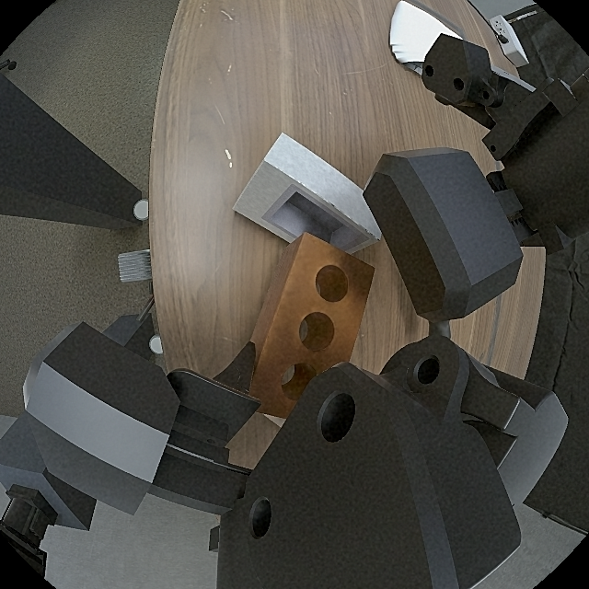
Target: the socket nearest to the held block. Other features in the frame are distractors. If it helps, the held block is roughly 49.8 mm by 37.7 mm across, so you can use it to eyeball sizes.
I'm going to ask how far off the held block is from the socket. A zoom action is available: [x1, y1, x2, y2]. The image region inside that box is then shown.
[110, 130, 470, 490]
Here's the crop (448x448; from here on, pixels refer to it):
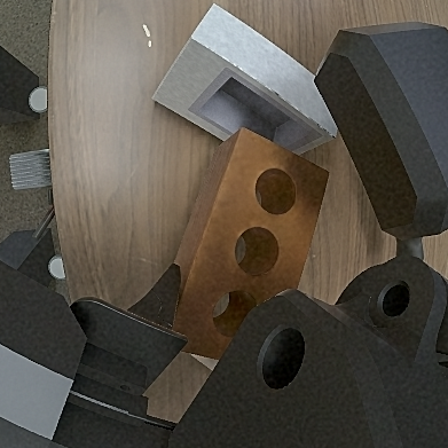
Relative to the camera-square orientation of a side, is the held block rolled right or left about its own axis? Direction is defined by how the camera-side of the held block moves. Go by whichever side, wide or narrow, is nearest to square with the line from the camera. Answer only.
Right
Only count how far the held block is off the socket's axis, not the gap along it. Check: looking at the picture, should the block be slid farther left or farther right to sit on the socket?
Farther left
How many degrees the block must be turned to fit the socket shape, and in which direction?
6.0° clockwise
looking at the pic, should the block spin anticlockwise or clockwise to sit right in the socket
clockwise
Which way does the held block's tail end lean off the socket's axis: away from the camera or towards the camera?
Away
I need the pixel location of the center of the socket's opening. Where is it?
[252, 120]
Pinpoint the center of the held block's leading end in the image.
[270, 158]
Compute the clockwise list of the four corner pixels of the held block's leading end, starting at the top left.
[215, 147], [242, 125], [330, 171], [291, 183]
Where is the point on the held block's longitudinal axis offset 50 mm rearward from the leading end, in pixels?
[240, 252]
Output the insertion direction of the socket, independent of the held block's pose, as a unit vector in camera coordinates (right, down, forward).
[0.31, -0.88, 0.36]
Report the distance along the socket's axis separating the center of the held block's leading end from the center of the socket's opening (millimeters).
19 mm
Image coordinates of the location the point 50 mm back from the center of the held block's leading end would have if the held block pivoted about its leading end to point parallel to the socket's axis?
[241, 249]
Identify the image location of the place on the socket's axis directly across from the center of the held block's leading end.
[241, 149]
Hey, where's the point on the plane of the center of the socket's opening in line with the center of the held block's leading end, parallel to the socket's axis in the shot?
[279, 129]
